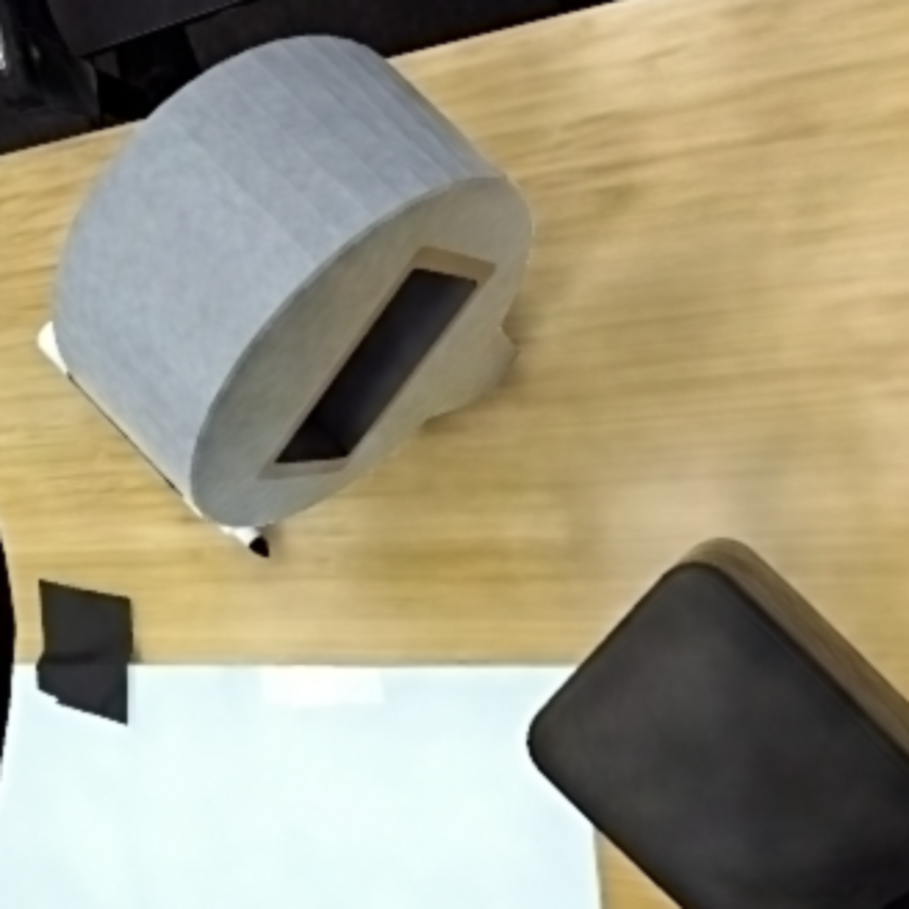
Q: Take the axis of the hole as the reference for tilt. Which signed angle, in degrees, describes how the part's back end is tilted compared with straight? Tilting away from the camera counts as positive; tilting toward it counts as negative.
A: -4°
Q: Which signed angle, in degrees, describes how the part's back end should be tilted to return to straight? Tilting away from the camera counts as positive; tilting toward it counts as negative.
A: +4°
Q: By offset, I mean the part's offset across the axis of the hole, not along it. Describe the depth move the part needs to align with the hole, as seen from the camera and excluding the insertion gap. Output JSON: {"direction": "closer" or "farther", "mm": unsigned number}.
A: {"direction": "farther", "mm": 33.4}
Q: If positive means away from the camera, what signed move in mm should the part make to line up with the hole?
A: +33.4 mm
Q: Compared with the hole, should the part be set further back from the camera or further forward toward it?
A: Further back
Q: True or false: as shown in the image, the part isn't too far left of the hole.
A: False
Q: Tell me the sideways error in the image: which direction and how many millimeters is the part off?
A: Left, 2.4 mm
